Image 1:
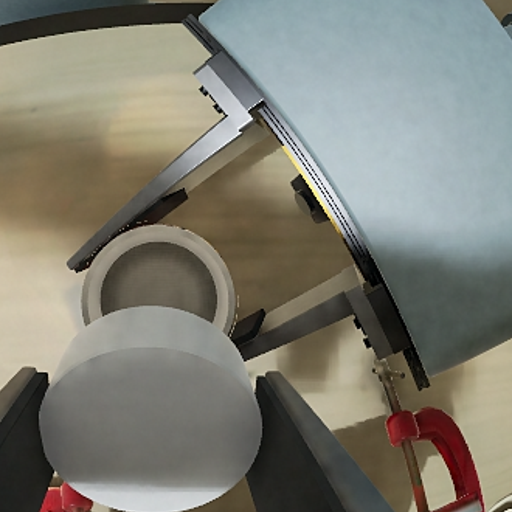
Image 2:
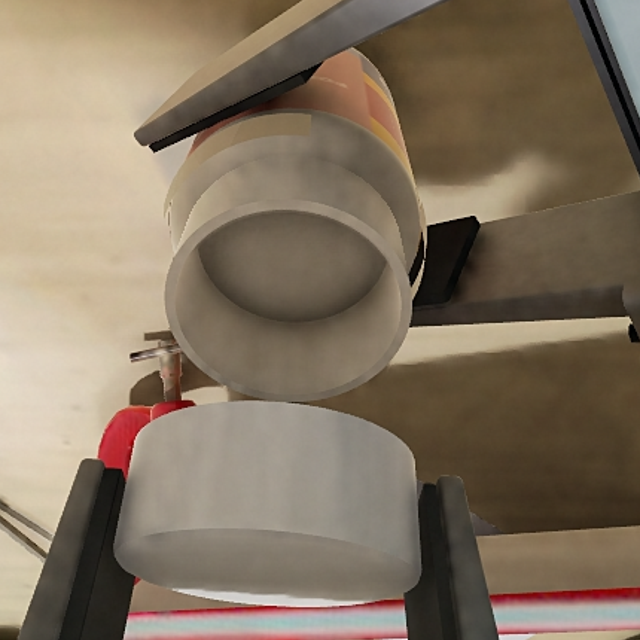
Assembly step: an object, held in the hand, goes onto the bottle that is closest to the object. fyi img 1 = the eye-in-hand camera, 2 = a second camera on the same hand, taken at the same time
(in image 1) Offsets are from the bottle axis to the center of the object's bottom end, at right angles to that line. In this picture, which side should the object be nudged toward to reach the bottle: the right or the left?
It should be nudged toward the right.
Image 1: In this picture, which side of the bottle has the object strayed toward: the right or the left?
It has strayed toward the left.
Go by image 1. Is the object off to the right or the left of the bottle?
It's off to the left.
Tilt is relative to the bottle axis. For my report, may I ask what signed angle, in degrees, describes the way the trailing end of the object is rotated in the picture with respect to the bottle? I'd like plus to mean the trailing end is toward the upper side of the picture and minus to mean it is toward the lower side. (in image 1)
-20°
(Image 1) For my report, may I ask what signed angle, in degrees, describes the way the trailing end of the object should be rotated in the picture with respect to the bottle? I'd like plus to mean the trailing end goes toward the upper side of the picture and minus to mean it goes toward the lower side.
+20°
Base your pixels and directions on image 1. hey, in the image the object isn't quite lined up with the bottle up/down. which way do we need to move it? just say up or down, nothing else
up
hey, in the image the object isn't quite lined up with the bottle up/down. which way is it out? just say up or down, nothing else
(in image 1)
down
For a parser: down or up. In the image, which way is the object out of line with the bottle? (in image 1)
down
